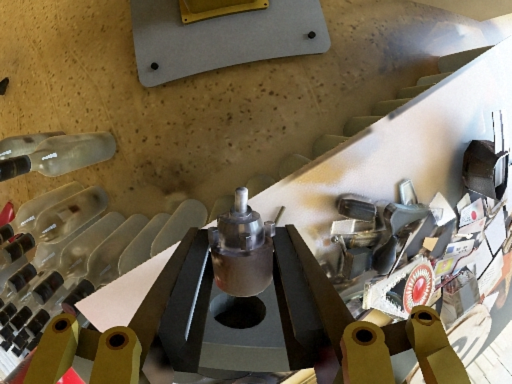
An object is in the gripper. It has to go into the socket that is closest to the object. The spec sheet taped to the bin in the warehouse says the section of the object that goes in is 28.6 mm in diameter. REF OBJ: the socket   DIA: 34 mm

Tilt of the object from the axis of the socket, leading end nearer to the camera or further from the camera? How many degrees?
further, 1 degree
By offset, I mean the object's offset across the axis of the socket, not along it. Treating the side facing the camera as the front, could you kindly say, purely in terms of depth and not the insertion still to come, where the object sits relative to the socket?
In front of it
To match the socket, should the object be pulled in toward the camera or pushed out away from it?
Pushed out
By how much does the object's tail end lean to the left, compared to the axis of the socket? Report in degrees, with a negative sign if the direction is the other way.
8
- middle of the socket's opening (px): (238, 308)
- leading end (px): (243, 280)
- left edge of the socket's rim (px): (209, 304)
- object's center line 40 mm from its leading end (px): (239, 206)
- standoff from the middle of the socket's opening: 29.1 mm
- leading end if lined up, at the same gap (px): (242, 269)
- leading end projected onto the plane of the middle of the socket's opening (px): (239, 319)
